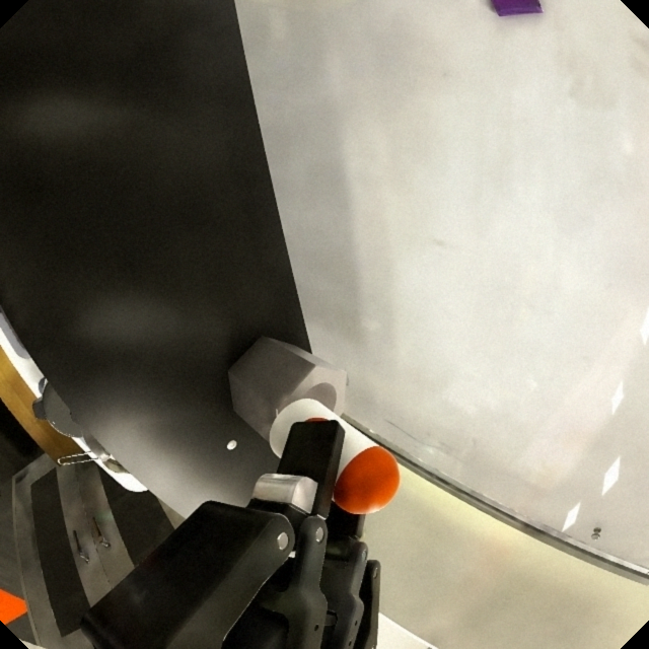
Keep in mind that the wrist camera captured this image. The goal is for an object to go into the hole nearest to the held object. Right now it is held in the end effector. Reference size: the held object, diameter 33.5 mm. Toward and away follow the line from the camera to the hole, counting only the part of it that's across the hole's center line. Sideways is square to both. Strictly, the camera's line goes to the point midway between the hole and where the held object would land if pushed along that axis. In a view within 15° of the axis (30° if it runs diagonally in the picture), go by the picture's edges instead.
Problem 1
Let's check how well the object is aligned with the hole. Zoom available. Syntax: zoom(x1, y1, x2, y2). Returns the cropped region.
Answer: zoom(140, 250, 440, 550)
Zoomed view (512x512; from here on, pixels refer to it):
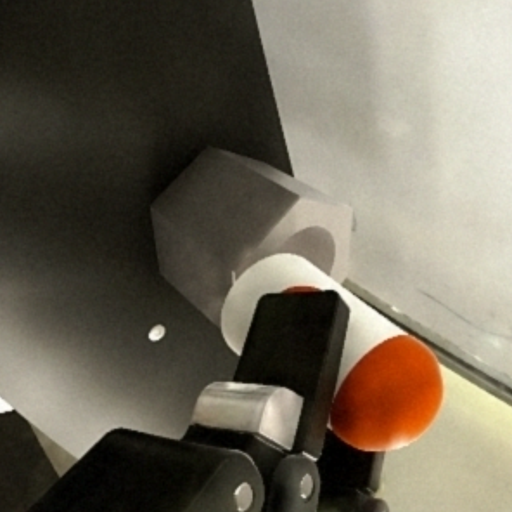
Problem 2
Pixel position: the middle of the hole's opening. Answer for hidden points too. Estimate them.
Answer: [298, 275]
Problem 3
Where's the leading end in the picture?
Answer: [270, 305]
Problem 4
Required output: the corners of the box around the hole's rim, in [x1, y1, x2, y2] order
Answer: [257, 226, 335, 321]
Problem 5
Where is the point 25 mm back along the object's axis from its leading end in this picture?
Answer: [325, 349]
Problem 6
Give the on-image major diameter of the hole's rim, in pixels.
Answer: 107
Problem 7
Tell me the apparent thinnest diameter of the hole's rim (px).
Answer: 59
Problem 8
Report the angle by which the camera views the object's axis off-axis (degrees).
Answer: 45.4
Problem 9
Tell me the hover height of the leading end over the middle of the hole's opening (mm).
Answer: 8
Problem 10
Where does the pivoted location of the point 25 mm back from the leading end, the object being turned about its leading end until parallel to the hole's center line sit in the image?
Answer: [335, 352]
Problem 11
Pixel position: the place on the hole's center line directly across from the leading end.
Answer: [315, 286]
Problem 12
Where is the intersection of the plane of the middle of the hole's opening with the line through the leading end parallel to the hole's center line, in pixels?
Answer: [253, 292]
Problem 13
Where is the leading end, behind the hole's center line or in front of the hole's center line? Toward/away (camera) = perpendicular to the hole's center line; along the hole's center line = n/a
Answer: in front
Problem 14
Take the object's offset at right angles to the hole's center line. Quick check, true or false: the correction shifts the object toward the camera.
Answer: False
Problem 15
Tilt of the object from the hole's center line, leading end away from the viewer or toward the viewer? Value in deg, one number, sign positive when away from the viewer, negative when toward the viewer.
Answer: 10.8
